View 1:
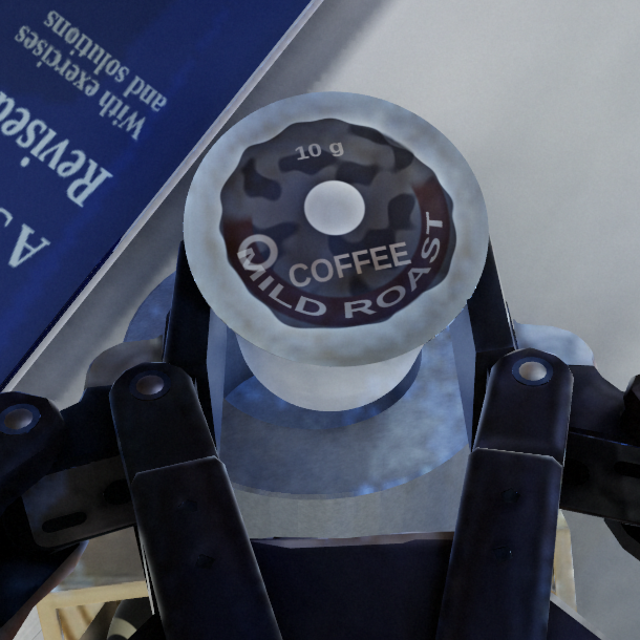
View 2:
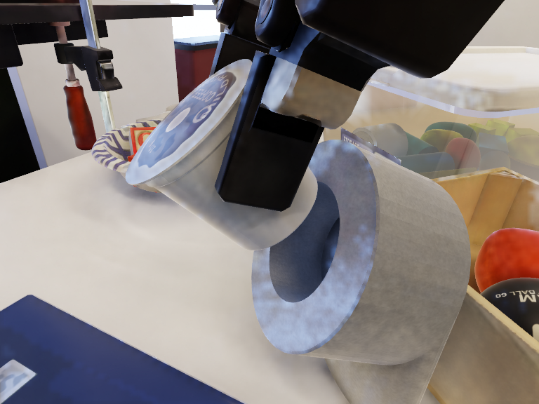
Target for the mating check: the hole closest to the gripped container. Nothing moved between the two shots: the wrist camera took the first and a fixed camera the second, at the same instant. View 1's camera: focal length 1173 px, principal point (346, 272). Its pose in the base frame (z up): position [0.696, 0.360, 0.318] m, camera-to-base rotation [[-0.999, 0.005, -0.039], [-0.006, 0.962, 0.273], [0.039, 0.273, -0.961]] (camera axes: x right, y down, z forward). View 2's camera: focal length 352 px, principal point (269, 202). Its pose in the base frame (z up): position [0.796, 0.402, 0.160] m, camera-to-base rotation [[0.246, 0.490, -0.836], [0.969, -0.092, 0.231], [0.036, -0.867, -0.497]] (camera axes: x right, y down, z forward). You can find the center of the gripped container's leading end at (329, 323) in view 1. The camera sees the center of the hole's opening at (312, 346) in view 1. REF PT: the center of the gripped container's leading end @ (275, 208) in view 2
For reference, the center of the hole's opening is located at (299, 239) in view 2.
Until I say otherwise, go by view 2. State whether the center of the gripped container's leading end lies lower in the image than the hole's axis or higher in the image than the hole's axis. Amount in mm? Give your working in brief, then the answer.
Leading end at (275, 208), hole at (299, 239)
Gap along the axis ≈ 14.1 mm
Pushed straight in, it lands at (306, 218)
Its miss has a component of 22.3 px up in the image
Scale that way ≈ 2.61 px/mm
Offset = 22.3 / 2.61 = 8.5 mm
So: higher, 8.5 mm
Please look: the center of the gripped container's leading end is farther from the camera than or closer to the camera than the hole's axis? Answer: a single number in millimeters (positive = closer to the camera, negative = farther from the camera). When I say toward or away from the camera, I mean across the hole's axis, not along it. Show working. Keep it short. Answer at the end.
View 2: leading end at (275, 208), hole at (299, 239)
View 1: leading end at (329, 323), hole at (312, 346)
Let g be the gap along the axis, d the offset away from view 2's camera, and s the offset downward in view 2
s ≈ -8.5 mm
In view 2 it looks 11.6 mm out along the axis: 0.86 g + 0.52 d + 0.02 s = 11.6
In view 1 it looks 3.4 mm across the axis (right is positive): 0.89 d - 0.45 s = 3.4
Solving: g = 14.0 mm, d = -0.5 mm
So: 0.5
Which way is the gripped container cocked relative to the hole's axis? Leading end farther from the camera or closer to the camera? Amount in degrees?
farther, 12 deg
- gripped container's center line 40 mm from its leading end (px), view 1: (336, 236)
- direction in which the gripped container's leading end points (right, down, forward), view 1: [-0.04, 0.41, 0.91]
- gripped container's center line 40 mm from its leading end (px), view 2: (198, 130)
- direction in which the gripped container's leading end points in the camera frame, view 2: [0.59, 0.61, 0.53]
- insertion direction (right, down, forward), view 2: [0.87, 0.28, 0.42]
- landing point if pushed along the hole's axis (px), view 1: (328, 373)
